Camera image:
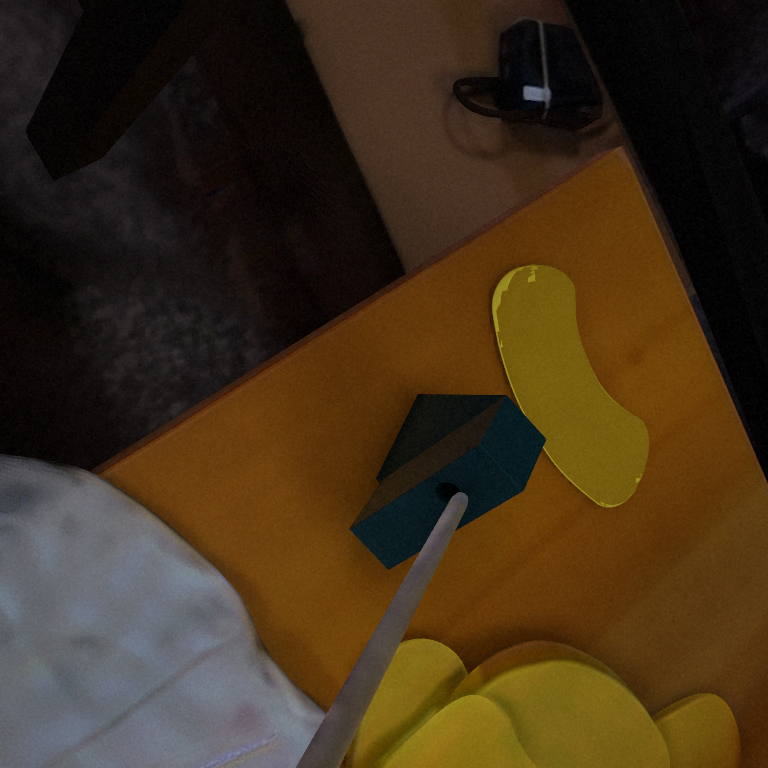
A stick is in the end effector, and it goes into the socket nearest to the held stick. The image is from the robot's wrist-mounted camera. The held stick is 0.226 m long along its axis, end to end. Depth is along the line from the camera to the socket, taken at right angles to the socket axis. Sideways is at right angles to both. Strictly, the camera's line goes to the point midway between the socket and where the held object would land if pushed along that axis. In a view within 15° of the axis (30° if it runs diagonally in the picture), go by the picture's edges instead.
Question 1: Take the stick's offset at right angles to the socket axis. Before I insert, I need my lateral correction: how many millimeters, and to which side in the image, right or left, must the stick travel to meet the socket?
3.8 mm, left
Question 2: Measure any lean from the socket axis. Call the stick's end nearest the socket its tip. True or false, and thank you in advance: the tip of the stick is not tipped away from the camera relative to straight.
False
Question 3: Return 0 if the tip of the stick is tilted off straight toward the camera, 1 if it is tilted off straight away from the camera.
1
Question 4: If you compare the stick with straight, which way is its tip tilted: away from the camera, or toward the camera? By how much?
Away from the camera, 5 degrees
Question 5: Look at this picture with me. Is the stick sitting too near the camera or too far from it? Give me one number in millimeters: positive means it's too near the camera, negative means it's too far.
+1.8 mm
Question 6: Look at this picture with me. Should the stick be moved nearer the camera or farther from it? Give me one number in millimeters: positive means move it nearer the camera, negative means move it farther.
-1.8 mm
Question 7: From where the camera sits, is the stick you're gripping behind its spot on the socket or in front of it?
In front
